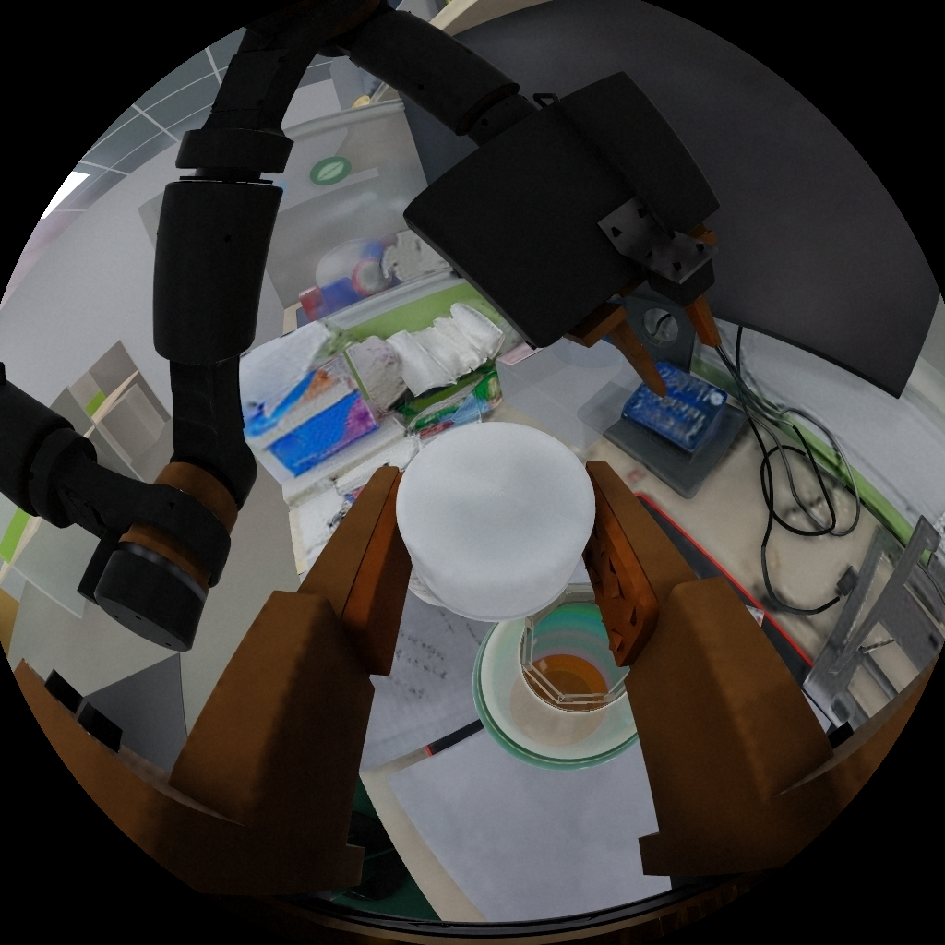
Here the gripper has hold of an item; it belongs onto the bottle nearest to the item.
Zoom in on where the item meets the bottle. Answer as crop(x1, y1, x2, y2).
crop(310, 300, 780, 770)
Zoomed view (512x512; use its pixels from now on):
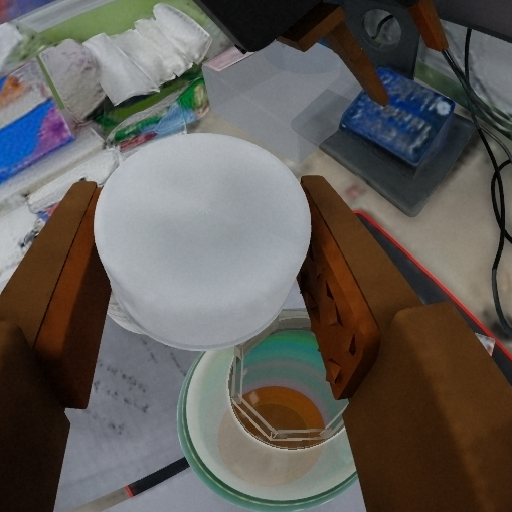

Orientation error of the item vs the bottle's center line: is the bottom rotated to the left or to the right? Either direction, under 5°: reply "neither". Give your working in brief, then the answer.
Bottom at (201, 261)
10 mm back along its center line: (202, 230)
If it were straight, that would be at (191, 226)
The difference has a component of 10.4 px to the right
At about 6.94 px/mm, that's 10.4 / 6.94 = 1.5 mm
Its top leans asin(1.5 / 10) = 9° that way, so its bottom points to the left
=> Left

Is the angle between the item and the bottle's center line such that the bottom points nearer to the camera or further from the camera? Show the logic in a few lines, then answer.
Bottom at (201, 261)
10 mm back along its center line: (202, 230)
If it were straight, that would be at (191, 226)
The difference has a component of 4.4 px nearer to the camera
At about 5.67 px/mm, that's 4.4 / 5.67 = 0.8 mm
Its top leans asin(0.8 / 10) = 5° that way, so its bottom points further from the camera
=> Further

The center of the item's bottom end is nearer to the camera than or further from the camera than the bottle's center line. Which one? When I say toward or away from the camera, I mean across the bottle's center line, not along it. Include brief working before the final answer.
Bottom at (201, 261), bottle at (301, 370)
Gap along the axis ≈ 11.3 mm
Pushed straight on, it lands at (210, 291)
Its miss has a component of 85.8 px further from the camera
Scale that way ≈ 5.18 px/mm
Offset = 85.8 / 5.18 = 16.6 mm
=> Further

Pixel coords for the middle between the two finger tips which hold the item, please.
(199, 214)

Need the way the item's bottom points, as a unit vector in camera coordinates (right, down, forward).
[0.05, 0.61, 0.79]

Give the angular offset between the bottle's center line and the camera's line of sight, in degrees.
15°

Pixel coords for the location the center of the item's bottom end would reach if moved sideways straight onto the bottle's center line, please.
(309, 351)

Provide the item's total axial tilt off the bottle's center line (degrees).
10°
